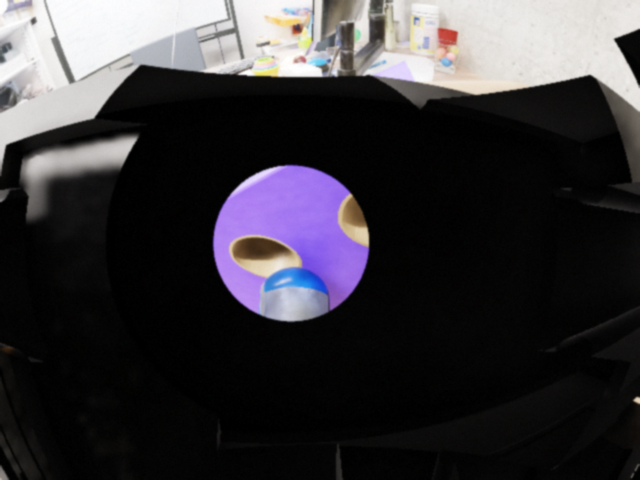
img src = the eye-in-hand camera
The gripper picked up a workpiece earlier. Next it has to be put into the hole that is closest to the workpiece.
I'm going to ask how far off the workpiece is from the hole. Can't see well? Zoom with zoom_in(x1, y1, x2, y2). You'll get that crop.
zoom_in(190, 130, 380, 320)
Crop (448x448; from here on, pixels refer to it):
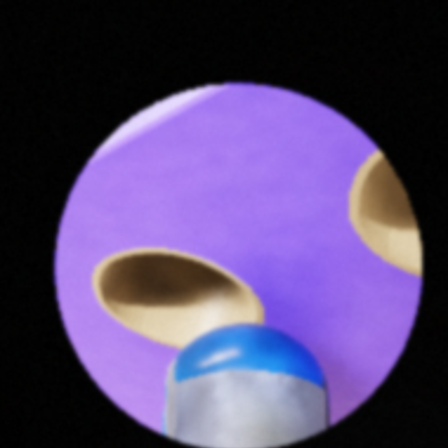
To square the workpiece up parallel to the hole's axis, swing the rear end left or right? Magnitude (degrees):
left, 10.8 degrees
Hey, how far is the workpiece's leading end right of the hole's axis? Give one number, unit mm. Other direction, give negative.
15.8
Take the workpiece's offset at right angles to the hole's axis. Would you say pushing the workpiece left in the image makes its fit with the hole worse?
No
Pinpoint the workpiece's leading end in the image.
[245, 336]
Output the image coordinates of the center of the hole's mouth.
[176, 304]
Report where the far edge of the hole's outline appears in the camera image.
[170, 343]
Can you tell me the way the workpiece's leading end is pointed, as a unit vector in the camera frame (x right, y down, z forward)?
[-0.05, -0.82, 0.57]
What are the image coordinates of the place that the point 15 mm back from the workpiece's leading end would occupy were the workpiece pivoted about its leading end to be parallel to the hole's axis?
[232, 398]
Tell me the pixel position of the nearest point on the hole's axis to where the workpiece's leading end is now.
[173, 316]
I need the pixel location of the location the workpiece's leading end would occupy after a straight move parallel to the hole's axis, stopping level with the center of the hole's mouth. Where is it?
[247, 324]
